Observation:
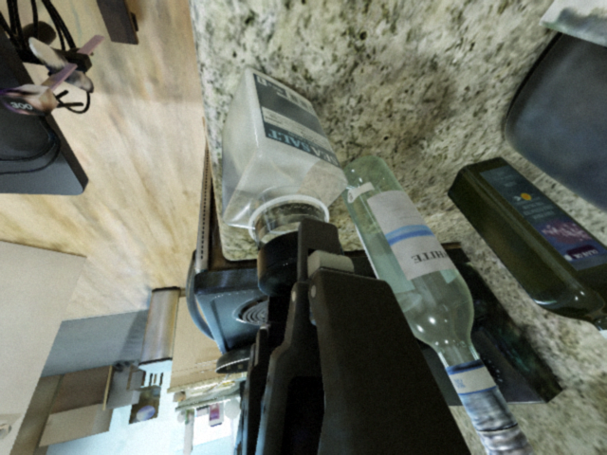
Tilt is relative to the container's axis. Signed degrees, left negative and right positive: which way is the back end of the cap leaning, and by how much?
-3.7°
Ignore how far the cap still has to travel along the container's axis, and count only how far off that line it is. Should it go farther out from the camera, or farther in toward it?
Farther in toward the camera, 5.6 mm.
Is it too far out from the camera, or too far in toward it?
Too far out from the camera, 5.6 mm.
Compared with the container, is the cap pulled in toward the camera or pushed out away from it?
Pushed out
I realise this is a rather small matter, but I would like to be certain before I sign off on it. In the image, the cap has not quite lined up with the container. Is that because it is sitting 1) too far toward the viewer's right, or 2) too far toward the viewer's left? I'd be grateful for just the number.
1
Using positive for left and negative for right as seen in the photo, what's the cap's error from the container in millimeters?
-2.2 mm
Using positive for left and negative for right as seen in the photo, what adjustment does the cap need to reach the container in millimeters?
+2.2 mm
